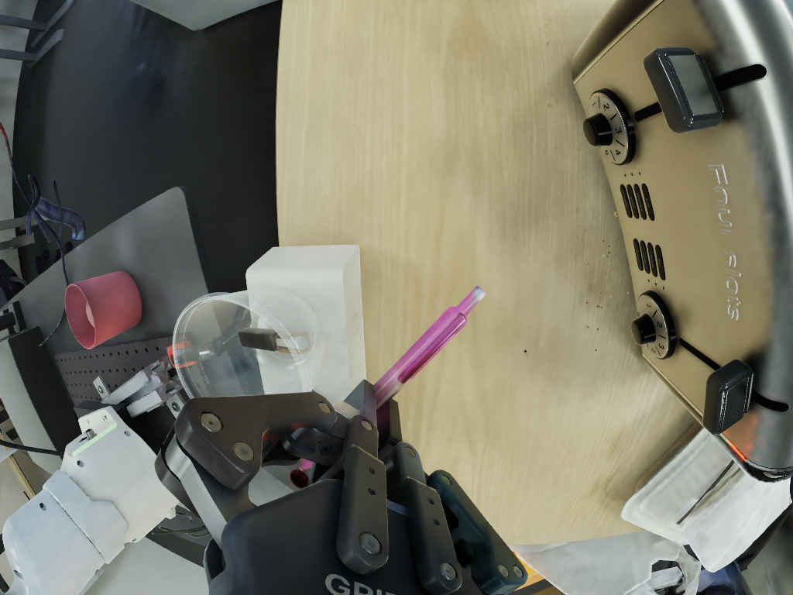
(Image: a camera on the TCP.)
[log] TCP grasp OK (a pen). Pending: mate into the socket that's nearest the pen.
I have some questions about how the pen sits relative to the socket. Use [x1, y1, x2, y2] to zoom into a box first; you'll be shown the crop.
[250, 420, 350, 520]
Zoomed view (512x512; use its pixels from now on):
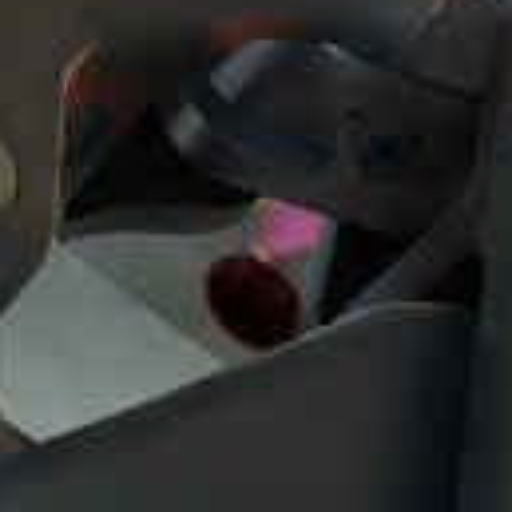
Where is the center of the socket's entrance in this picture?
(256, 303)
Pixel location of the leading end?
(261, 252)
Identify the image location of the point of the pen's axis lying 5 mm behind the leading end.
(283, 232)
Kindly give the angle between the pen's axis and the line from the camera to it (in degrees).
45
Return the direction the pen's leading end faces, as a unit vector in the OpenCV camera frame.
[-0.65, 0.72, 0.23]
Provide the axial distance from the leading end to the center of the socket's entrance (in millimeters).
3.4
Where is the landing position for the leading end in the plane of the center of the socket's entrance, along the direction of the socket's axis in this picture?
(246, 264)
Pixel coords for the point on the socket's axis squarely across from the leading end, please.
(270, 292)
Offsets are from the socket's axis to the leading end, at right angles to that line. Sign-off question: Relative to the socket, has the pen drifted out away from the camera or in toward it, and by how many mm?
Out away from the camera, 3.0 mm
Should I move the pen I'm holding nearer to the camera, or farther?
I should move it nearer.
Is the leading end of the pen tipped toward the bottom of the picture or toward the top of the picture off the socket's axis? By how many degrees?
2 degrees down
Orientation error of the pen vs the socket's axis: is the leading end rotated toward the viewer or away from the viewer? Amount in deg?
5 degrees toward
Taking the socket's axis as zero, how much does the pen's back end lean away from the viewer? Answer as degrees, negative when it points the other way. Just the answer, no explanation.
5
